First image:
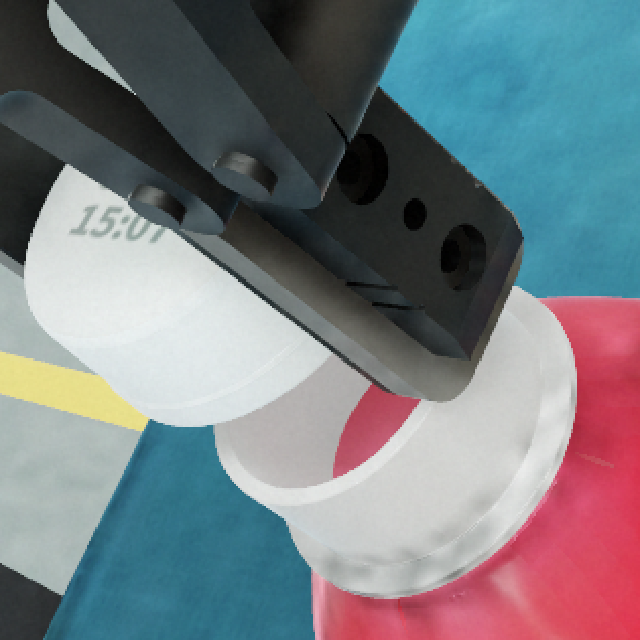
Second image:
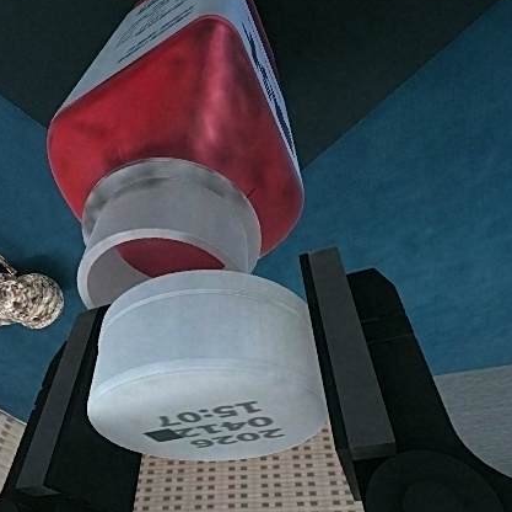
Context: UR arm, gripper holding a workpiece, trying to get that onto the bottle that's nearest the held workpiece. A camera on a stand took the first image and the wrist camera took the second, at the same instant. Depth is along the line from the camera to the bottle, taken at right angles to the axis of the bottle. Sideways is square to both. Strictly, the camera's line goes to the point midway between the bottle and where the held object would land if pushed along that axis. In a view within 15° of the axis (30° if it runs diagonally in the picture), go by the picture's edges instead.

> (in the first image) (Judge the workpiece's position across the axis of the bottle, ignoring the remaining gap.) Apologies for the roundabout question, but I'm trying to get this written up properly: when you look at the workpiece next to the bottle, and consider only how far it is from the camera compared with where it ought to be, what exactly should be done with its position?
Move it closer to the camera

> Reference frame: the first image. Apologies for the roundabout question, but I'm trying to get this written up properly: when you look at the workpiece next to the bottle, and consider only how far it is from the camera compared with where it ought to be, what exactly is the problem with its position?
It's too far from the camera

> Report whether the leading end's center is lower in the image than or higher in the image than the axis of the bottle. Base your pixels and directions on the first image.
Higher

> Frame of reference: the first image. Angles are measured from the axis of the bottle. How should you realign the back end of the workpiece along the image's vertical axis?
Tilt it down

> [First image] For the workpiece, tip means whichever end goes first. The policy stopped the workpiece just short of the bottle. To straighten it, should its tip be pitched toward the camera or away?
Its tip should be pitched away from the camera.

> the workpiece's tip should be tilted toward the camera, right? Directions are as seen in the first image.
no
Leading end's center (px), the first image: (258, 270)
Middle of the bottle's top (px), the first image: (330, 362)
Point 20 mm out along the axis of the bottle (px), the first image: (211, 271)
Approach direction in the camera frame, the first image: [0.61, 0.49, 0.63]
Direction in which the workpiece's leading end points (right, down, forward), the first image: [0.58, 0.55, 0.60]
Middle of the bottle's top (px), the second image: (164, 298)
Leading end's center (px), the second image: (210, 341)
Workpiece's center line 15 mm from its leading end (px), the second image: (210, 416)
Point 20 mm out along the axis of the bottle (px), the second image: (149, 386)
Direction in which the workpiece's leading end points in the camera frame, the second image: [-0.02, -0.80, 0.60]
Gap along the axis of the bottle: 8 mm
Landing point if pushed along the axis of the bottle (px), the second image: (212, 309)
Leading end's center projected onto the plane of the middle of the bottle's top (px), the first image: (304, 307)

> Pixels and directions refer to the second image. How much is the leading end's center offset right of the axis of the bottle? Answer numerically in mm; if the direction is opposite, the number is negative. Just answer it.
10

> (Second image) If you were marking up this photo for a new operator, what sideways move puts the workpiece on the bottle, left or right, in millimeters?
Left, 10 mm

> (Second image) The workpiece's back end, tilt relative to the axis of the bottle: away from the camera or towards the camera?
Away

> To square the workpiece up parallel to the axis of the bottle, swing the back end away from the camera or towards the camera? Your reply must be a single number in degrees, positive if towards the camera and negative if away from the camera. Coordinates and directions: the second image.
3

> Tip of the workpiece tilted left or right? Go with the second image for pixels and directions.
Left

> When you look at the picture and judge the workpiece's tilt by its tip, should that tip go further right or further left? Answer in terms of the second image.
The tip should go further right.
